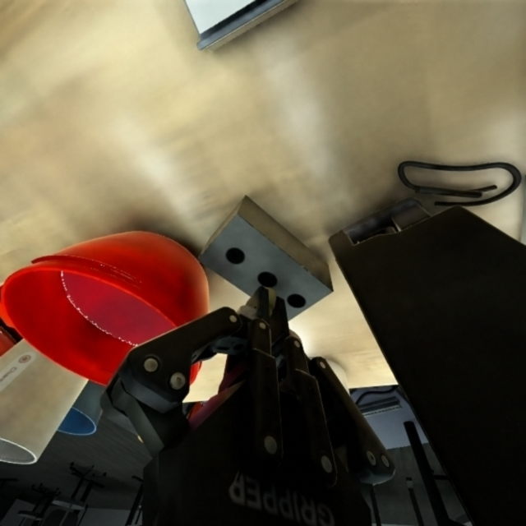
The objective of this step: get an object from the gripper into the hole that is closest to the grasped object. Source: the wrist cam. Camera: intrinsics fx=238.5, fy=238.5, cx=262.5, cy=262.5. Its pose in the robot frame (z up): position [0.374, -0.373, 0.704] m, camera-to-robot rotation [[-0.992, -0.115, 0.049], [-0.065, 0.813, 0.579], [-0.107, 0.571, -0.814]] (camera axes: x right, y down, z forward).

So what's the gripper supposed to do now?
Swing the object's tail end 4.0° right and 8.2° to the near side, pivoting on its leading end. Move the object 2.2 mm left and 6.8 mm to the near side. Then slide it straight in.
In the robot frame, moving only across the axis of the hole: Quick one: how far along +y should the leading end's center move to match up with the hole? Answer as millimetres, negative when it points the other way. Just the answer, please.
-6.9
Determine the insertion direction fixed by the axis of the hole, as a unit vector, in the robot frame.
[0.00, 0.00, -1.00]
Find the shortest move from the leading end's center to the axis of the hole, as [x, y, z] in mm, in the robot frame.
[2.0, -6.9, 0.0]
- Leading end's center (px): [268, 292]
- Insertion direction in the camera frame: [0.11, -0.57, 0.81]
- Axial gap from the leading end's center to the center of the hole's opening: 6.2 mm
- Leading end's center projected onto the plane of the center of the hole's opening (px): [269, 287]
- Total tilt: 9.1°
